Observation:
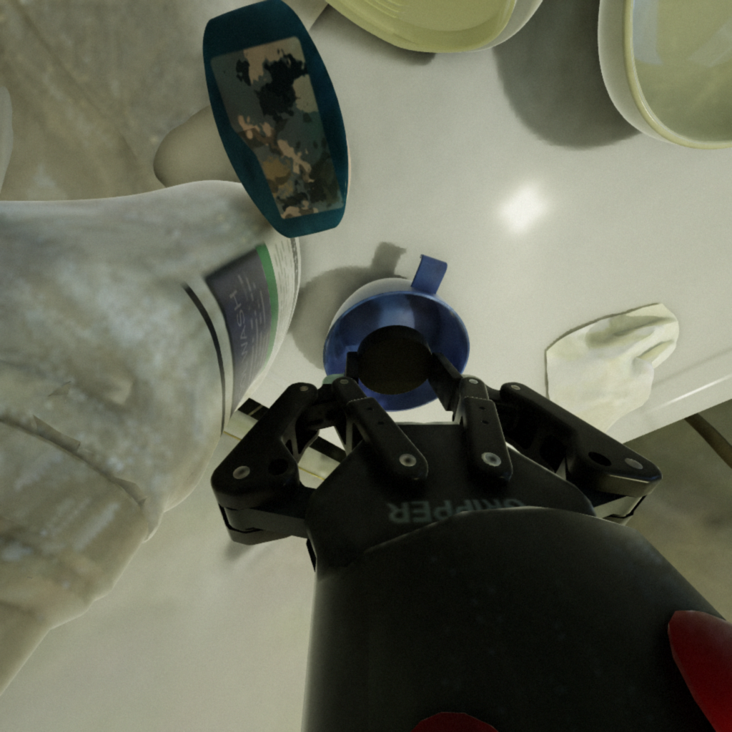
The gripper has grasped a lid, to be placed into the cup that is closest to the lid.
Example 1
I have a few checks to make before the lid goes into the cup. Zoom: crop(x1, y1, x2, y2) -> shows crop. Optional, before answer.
crop(220, 200, 490, 470)
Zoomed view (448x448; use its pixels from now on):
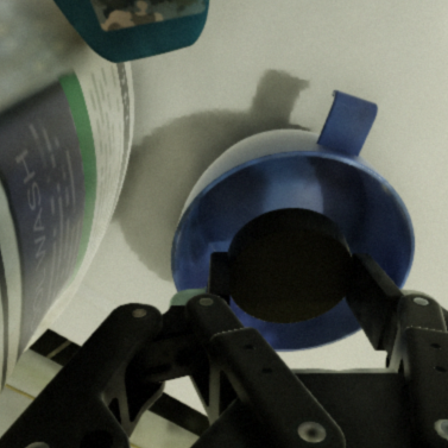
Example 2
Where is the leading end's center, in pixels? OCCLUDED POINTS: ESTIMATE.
[286, 258]
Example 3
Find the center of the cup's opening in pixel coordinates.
[291, 268]
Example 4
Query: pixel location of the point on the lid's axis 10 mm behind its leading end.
[289, 274]
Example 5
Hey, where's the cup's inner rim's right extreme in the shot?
[410, 248]
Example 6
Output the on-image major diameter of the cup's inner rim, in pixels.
238 px
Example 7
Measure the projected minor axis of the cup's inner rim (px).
191 px
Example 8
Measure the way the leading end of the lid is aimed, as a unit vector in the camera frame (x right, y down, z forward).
[-0.04, -0.67, 0.74]
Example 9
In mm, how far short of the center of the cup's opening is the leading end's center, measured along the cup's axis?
7.2 mm
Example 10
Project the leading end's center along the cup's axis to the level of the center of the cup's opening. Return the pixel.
[285, 248]
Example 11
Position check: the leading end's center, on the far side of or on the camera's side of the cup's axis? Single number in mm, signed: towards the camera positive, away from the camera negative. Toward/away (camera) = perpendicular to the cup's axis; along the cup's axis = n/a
10.9
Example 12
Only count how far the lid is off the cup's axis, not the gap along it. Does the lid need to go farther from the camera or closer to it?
Farther from the camera, by 10.9 mm.
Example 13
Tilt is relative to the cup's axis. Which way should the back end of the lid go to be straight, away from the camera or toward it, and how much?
Toward the camera, 6 degrees.
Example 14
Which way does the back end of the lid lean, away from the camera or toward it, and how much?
Away from the camera, 6 degrees.
